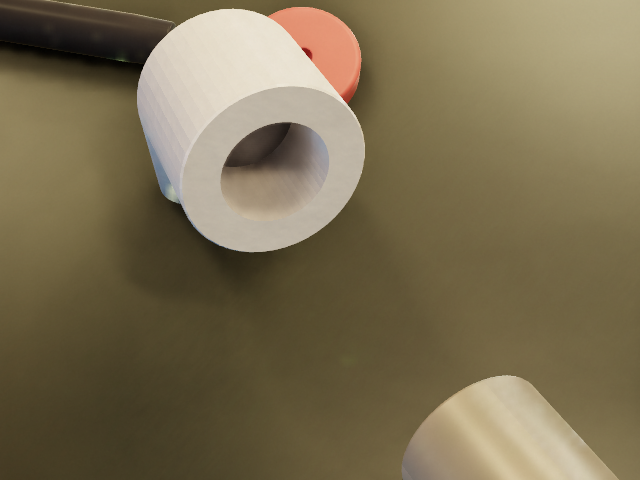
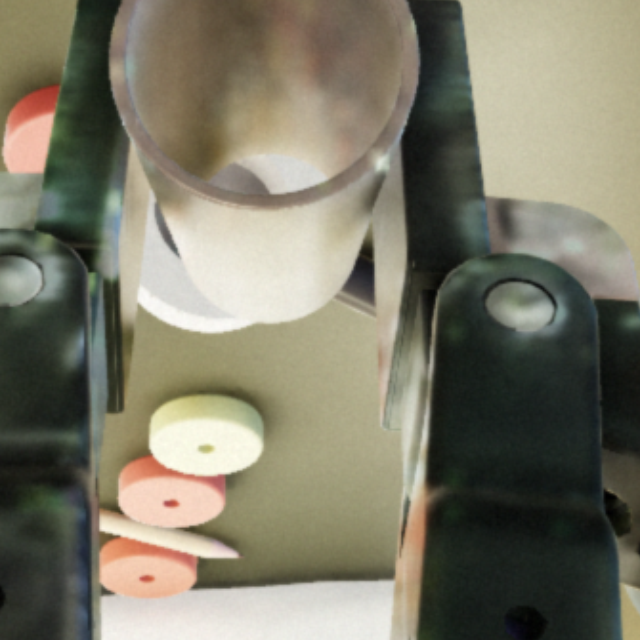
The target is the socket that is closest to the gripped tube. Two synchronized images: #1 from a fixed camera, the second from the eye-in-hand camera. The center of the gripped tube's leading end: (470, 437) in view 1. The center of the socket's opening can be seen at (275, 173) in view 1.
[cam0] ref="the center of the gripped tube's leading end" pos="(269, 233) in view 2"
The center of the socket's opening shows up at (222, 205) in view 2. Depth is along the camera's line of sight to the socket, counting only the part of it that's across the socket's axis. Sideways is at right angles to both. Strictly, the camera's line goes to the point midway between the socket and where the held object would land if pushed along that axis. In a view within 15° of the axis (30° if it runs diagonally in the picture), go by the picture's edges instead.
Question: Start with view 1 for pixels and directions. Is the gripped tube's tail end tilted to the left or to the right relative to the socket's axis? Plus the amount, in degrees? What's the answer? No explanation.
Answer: right, 5°

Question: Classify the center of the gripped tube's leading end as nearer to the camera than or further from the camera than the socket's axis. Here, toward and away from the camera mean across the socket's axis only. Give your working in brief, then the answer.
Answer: Leading end at (470, 437), socket at (275, 173)
Gap along the axis ≈ 103.6 mm
Pushed straight in, it lands at (253, 113)
Its miss has a component of 61.7 px nearer to the camera
Scale that way ≈ 3.51 px/mm
Offset = 61.7 / 3.51 = 17.6 mm
=> nearer
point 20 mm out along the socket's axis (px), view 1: (305, 219)
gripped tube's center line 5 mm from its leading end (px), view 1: (489, 460)
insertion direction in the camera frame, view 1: [-0.36, -0.56, 0.74]
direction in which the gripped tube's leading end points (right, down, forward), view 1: [-0.45, -0.55, 0.70]
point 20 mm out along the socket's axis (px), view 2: (228, 191)
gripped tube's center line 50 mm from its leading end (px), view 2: (267, 158)
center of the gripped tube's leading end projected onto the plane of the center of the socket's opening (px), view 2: (224, 293)
